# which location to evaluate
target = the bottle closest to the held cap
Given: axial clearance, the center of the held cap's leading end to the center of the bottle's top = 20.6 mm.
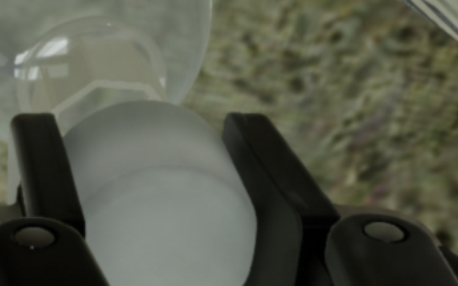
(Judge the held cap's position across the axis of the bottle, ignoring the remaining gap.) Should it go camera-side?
No.

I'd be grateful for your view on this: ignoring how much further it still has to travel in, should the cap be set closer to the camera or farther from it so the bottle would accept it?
farther
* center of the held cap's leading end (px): (136, 183)
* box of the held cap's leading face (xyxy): [42, 99, 230, 261]

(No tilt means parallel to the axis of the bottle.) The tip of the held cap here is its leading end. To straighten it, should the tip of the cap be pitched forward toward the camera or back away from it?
The tip should be pitched forward toward the camera.

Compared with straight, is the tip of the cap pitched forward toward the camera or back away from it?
The tip is pitched back away from the camera.
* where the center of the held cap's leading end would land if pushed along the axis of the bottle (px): (112, 113)

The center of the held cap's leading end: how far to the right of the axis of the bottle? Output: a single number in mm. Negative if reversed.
+1.7

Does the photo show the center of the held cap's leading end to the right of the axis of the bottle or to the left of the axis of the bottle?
right
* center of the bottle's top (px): (109, 137)
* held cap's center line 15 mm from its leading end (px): (155, 238)
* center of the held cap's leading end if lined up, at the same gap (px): (133, 209)
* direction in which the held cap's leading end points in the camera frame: [-0.06, -0.43, 0.90]
